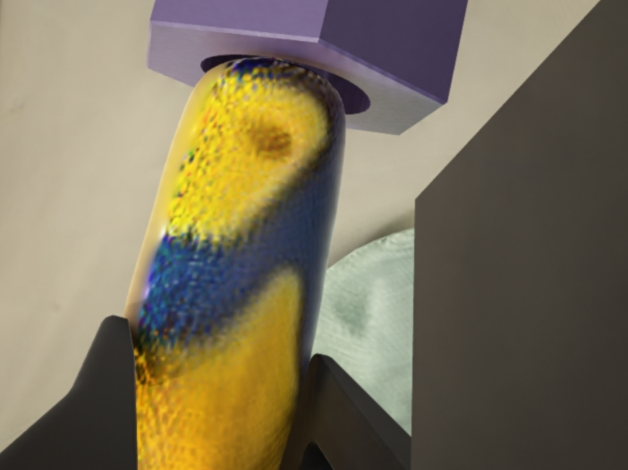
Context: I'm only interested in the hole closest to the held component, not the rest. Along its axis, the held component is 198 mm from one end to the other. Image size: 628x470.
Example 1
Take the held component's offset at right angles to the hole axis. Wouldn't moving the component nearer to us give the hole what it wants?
No
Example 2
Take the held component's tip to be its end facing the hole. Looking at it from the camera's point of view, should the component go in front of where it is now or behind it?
behind
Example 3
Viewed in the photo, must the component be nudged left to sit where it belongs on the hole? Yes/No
No
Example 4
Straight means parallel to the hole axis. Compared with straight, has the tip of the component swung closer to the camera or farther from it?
farther
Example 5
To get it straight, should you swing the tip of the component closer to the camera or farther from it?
closer
